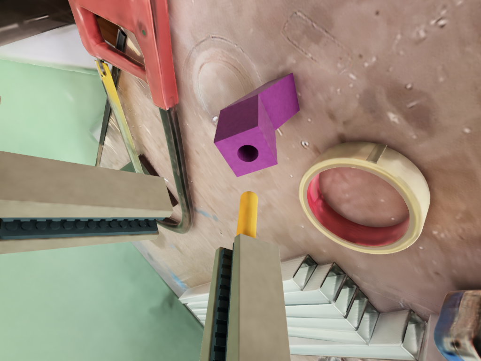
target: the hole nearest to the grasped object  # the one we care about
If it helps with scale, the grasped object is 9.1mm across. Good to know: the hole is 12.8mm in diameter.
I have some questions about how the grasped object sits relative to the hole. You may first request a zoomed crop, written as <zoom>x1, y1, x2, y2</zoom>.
<zoom>180, 120, 330, 270</zoom>
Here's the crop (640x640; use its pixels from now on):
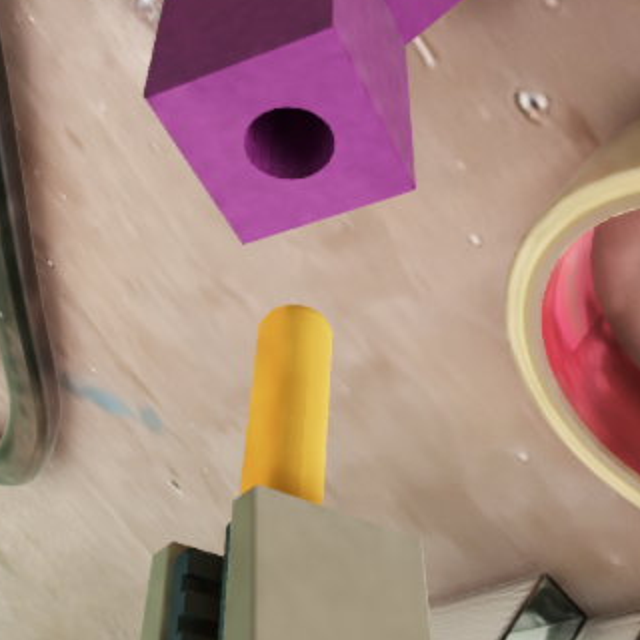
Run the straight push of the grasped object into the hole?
No. Tilt the grasped object's rear end 5° towards the camera, pivoting on its leading end. Shift the grasped object 2.0 mm left and 3.0 mm towards the camera. Then guide it straight in.
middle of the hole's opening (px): [289, 144]
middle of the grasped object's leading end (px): [296, 315]
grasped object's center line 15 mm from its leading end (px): [287, 419]
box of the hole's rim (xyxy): [243, 107, 335, 179]
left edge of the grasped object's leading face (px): [264, 313]
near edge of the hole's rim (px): [290, 107]
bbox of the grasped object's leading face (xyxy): [264, 295, 328, 334]
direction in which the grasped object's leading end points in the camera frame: [0.09, -0.76, 0.65]
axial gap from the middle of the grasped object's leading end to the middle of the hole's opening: 29.7 mm
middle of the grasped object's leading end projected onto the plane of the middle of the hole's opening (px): [302, 161]
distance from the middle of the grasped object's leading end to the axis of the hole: 3.6 mm
